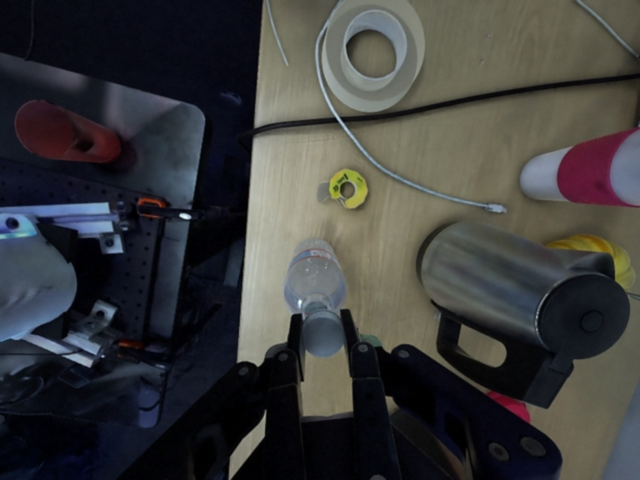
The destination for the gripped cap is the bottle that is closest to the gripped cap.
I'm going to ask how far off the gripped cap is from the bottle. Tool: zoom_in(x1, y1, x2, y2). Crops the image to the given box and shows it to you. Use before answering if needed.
zoom_in(270, 280, 370, 380)
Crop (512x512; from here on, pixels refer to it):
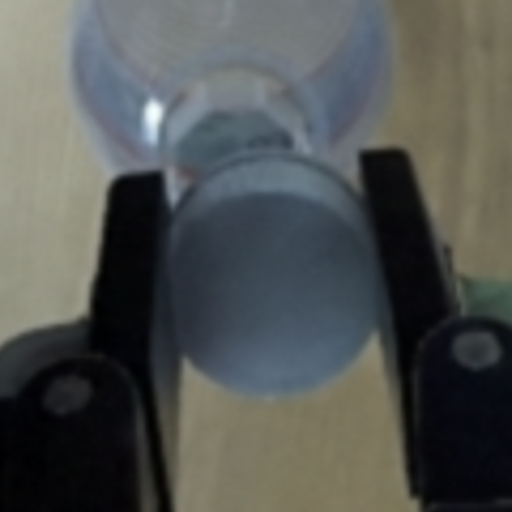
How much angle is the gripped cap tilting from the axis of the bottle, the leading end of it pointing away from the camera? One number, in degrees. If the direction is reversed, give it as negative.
5.7
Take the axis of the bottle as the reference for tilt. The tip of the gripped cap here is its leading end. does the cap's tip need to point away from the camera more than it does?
no
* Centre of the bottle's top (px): x=236, y=167
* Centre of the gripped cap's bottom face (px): x=270, y=251
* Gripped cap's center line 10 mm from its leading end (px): x=271, y=287
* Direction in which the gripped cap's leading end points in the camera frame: [-0.01, -0.07, 1.00]
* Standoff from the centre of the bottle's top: 26.0 mm
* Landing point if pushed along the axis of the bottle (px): x=262, y=161
